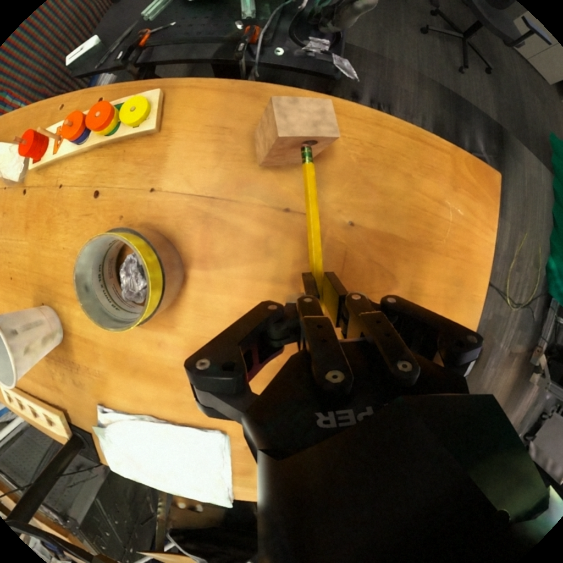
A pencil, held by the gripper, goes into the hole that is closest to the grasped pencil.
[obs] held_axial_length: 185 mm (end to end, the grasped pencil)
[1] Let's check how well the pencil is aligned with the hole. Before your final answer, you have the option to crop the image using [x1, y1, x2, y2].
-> [250, 120, 350, 220]
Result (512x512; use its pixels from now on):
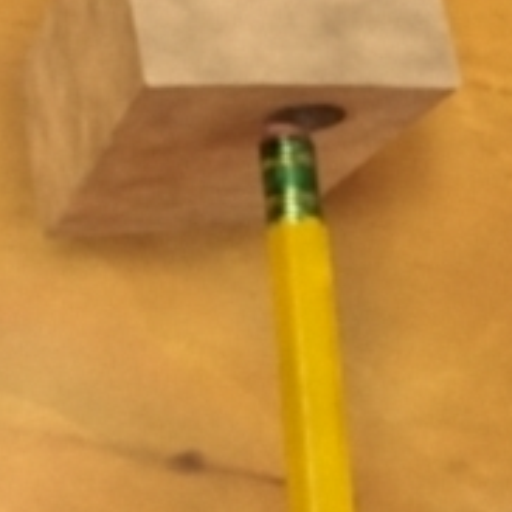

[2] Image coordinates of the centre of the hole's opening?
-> (303, 119)

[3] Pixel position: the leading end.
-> (284, 126)

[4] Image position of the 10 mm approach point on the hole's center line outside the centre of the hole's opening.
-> (314, 178)

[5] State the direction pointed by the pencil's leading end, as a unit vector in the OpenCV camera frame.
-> [-0.05, -1.00, 0.03]

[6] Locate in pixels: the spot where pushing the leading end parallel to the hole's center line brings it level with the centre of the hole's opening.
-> (284, 122)

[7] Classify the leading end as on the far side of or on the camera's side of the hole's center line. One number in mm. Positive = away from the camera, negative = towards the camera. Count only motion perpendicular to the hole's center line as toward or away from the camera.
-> 0.0

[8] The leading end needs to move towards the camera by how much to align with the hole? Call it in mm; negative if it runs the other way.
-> 0.0

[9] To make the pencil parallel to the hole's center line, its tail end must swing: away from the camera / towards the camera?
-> Away

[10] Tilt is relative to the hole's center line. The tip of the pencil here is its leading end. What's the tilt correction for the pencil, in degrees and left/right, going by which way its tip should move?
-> 4° left

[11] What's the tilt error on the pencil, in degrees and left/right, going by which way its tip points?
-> 4° right
